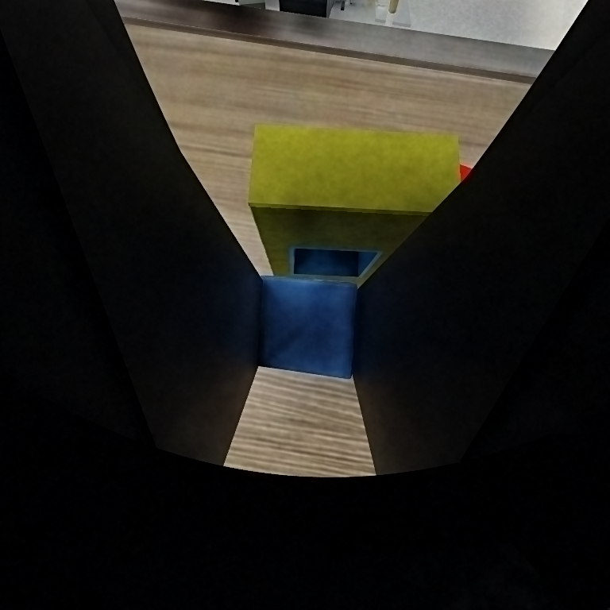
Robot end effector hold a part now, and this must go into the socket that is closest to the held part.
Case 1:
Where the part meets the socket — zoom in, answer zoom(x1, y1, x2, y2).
zoom(170, 160, 450, 440)
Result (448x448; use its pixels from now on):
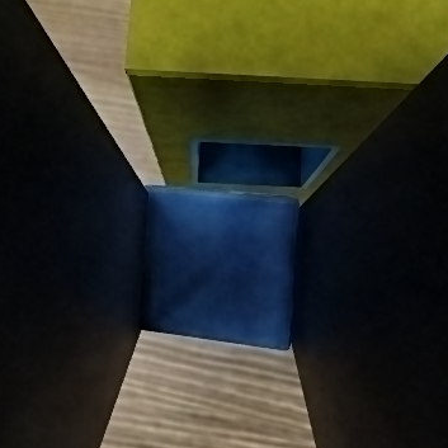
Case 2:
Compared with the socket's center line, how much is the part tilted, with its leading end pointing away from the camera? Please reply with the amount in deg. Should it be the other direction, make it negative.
-16
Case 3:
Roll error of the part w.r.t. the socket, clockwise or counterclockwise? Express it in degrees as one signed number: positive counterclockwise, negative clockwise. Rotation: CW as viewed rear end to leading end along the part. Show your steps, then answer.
Across its leading end, its midline runs from (160, 185) to (297, 195)
Matched to the socket, that would run from (158, 185) to (296, 195)
So it's rolled about 8° counterclockwise
=> +8
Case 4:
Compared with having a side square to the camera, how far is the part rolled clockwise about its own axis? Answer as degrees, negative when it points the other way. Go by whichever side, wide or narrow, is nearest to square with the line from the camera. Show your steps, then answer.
Across its leading end, its midline runs from (160, 185) to (297, 195)
Square to the camera, that would run from (158, 185) to (296, 195)
So it's rolled about 7° counterclockwise
=> -7
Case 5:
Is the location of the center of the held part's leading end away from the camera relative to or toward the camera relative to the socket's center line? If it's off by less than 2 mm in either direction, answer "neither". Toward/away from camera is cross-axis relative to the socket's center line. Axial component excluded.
Toward
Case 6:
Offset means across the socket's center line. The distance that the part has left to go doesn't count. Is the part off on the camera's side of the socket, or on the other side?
the camera's side
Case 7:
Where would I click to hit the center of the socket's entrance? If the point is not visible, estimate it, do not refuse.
(255, 167)
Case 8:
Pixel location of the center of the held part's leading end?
(227, 190)
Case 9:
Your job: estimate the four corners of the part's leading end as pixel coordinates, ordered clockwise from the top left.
(137, 183), (301, 195), (295, 195), (177, 186)
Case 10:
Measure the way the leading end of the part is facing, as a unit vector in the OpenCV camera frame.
[0.07, -0.99, -0.10]
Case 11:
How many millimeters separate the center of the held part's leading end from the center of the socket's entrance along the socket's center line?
12.0 mm
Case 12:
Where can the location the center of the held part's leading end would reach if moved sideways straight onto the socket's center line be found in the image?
(254, 212)
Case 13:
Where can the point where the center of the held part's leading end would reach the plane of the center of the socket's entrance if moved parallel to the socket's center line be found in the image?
(229, 137)
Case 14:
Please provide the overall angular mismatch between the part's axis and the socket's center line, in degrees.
16°
